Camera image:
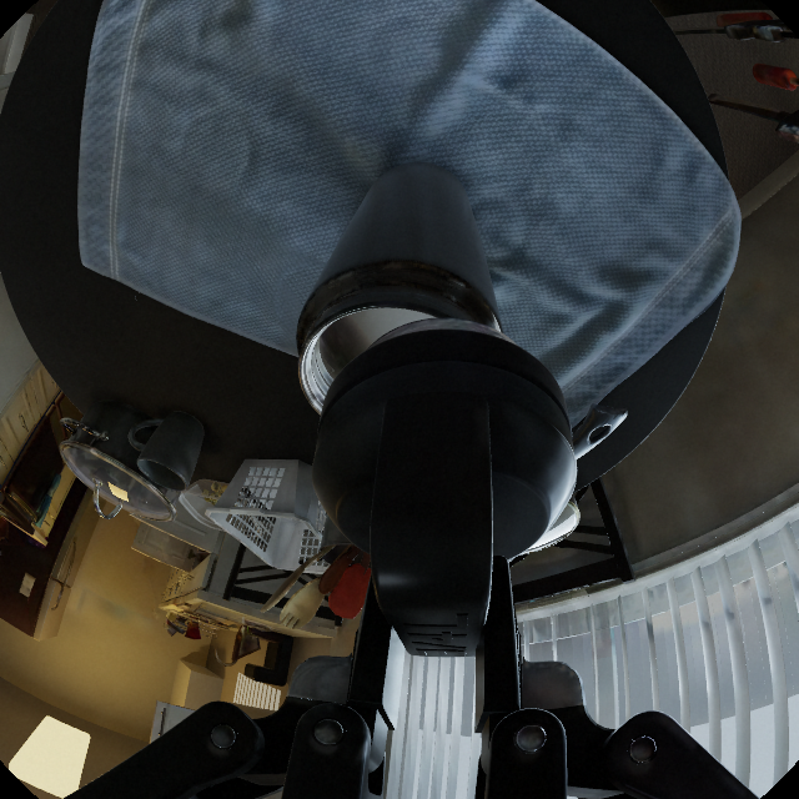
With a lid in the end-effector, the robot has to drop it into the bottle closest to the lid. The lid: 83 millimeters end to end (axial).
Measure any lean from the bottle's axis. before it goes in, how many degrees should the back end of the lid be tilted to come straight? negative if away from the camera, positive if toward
-8°
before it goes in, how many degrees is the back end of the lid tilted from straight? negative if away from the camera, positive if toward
+8°
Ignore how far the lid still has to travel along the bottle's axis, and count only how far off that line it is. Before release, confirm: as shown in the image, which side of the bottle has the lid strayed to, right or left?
Right
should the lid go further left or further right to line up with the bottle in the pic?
further left
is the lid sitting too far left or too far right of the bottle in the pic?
too far right
